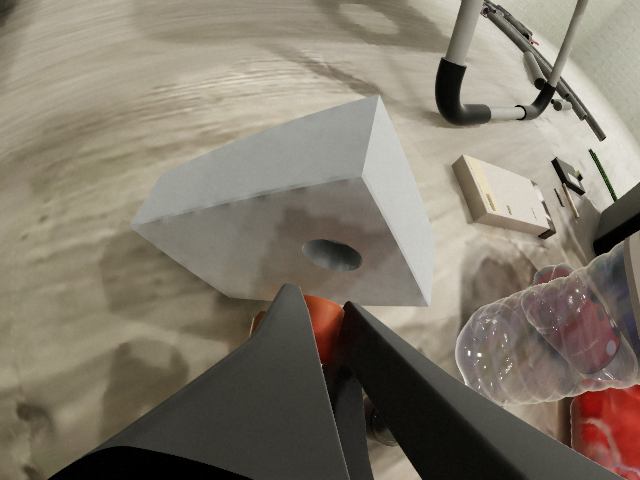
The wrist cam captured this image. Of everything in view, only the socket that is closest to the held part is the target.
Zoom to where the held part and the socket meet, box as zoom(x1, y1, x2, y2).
zoom(280, 220, 430, 370)
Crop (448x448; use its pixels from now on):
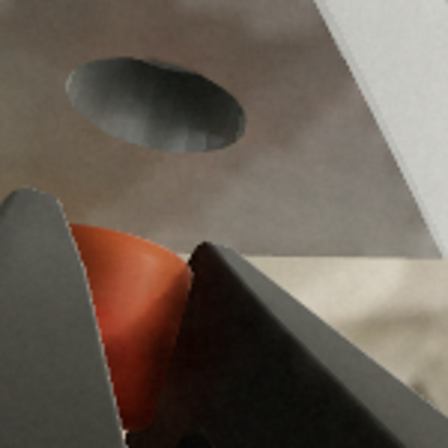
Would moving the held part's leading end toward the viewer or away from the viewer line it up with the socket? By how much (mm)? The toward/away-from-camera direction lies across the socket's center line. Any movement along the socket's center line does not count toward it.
toward, 2.6 mm
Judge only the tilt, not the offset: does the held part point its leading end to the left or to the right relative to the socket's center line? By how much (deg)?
0 degrees
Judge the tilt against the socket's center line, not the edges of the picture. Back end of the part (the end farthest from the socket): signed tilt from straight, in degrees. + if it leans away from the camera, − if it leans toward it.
5°
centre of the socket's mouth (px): (155, 108)
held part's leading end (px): (116, 247)
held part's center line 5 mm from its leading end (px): (99, 309)
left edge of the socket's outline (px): (65, 85)
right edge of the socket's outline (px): (245, 132)
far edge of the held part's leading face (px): (112, 264)
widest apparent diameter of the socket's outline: 186 px
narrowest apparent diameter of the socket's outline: 86 px
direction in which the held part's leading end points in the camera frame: [0.25, -0.87, 0.42]
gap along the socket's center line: 11.2 mm
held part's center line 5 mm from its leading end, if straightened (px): (100, 307)
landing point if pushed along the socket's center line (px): (149, 122)
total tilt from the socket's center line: 5 degrees
